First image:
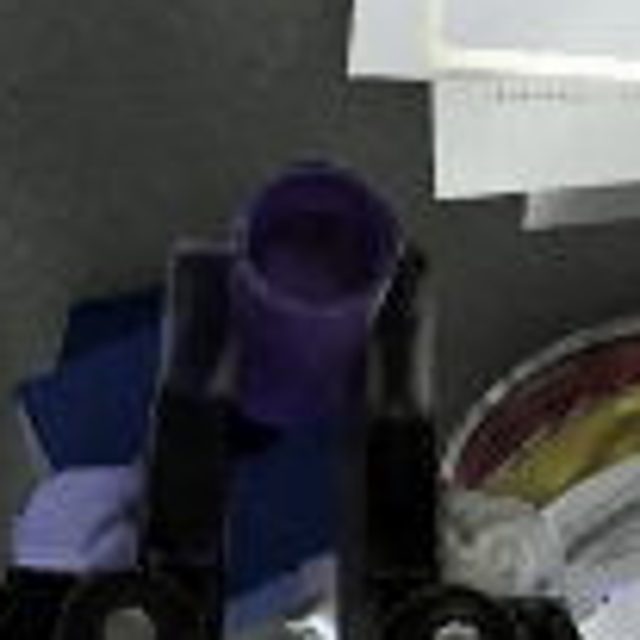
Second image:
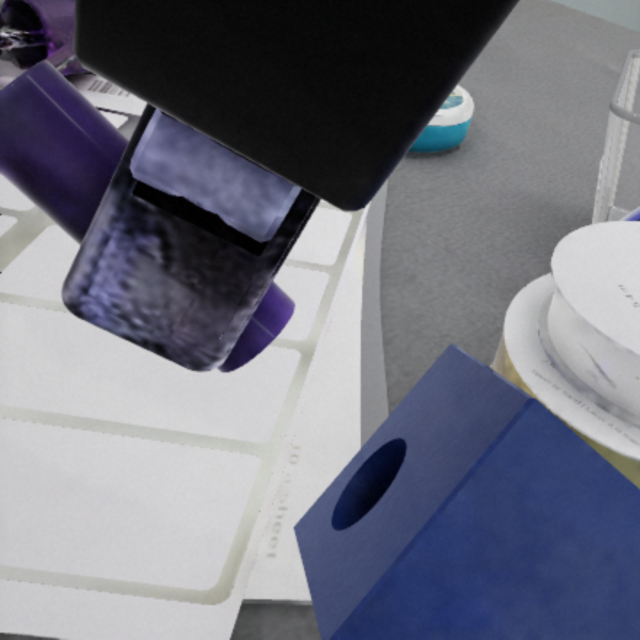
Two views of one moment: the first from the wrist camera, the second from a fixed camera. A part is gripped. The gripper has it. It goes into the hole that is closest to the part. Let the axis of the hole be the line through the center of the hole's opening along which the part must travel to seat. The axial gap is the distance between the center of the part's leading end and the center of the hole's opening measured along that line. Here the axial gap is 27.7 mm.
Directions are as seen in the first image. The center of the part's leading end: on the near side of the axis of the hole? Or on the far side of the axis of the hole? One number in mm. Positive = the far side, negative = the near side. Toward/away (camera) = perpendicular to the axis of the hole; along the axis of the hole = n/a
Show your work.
The first image: leading end at (285, 368), hole at (235, 401)
The second image: leading end at (258, 336), hole at (368, 483)
Let g be the gap along the axis, d the offset away from the first image's camera, and s the offset to the right in the first image
s ≈ 5.2 mm
In the first image it looks 5.1 mm out along the axis: 0.36 g + 0.93 d - 0.04 s = 5.1
In the second image it looks 26.0 mm out along the axis: 0.95 g + 0.25 d + 0.21 s = 26.0
Solving: g = 27.5 mm, d = -4.9 mm
Answer: -4.9
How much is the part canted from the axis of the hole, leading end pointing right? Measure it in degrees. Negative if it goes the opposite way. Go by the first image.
+1
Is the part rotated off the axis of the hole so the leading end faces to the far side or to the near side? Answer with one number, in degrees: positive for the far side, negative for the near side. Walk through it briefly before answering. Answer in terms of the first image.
Leading end at (285, 368)
30 mm back along its center line: (304, 291)
If it were straight, that would be at (321, 253)
The difference has a component of 40.1 px to the near side
At about 9.18 px/mm, that's 40.1 / 9.18 = 4.4 mm
Its rear end leans asin(4.4 / 30) = 8° that way, so its leading end points to the far side
Answer: +8
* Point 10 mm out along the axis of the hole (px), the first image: (240, 375)
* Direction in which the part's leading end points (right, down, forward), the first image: [-0.05, 0.40, 0.91]
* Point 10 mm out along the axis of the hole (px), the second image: (319, 445)
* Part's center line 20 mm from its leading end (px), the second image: (154, 239)
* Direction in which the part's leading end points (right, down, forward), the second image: [0.57, 0.69, 0.43]
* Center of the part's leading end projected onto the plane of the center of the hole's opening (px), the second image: (398, 446)
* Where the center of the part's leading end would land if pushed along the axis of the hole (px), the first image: (262, 441)
